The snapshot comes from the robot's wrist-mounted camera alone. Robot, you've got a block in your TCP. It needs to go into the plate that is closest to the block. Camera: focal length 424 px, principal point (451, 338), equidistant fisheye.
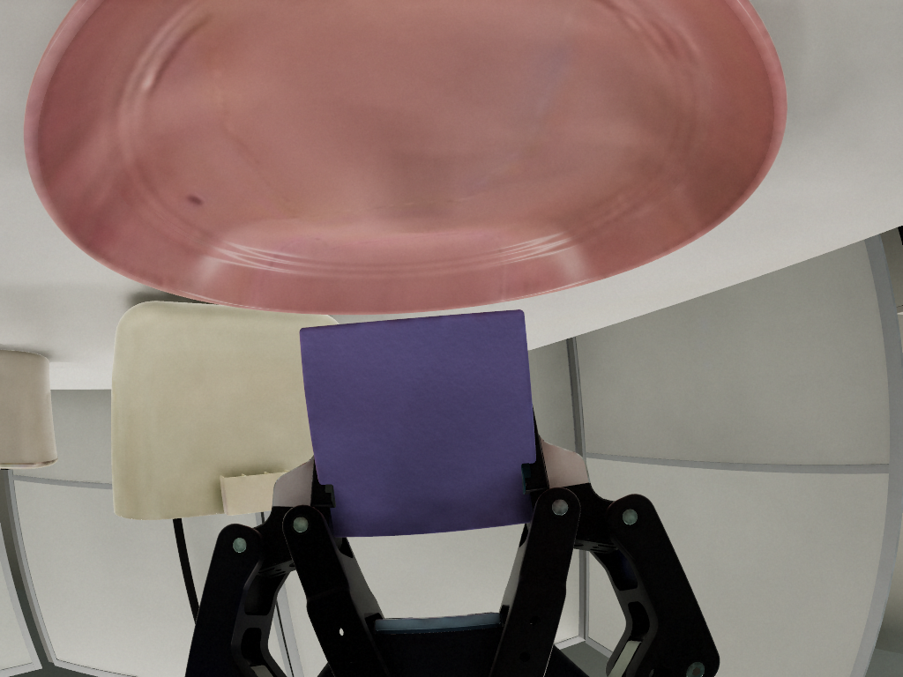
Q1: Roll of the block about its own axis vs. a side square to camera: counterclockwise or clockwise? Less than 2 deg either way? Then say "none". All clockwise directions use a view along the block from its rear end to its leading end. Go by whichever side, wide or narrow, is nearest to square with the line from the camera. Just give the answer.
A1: counterclockwise
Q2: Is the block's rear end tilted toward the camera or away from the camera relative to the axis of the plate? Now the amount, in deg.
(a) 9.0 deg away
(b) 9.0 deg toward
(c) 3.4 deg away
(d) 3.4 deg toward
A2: a
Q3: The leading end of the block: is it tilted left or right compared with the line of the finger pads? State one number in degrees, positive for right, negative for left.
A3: -0.1
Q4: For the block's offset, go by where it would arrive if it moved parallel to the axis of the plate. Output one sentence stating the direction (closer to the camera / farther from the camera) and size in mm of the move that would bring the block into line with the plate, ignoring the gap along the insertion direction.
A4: Move it 24 mm closer to the camera.
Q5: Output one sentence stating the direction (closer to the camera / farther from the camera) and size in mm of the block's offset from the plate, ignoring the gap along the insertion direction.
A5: The block is 24 mm farther from the camera.
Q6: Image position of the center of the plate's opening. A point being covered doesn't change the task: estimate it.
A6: (411, 238)
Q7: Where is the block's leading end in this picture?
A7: (415, 321)
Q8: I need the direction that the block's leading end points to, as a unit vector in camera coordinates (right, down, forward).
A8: [-0.08, -1.00, -0.01]
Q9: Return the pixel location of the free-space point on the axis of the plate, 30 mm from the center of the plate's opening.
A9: (418, 342)
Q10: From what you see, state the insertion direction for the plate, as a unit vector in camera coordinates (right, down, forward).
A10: [-0.08, -0.99, 0.15]
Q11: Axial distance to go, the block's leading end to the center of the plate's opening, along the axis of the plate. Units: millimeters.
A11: 20 mm
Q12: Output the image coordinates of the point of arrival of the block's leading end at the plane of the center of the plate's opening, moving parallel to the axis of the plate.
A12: (412, 264)
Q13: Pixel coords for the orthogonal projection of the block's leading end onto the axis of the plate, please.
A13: (415, 304)
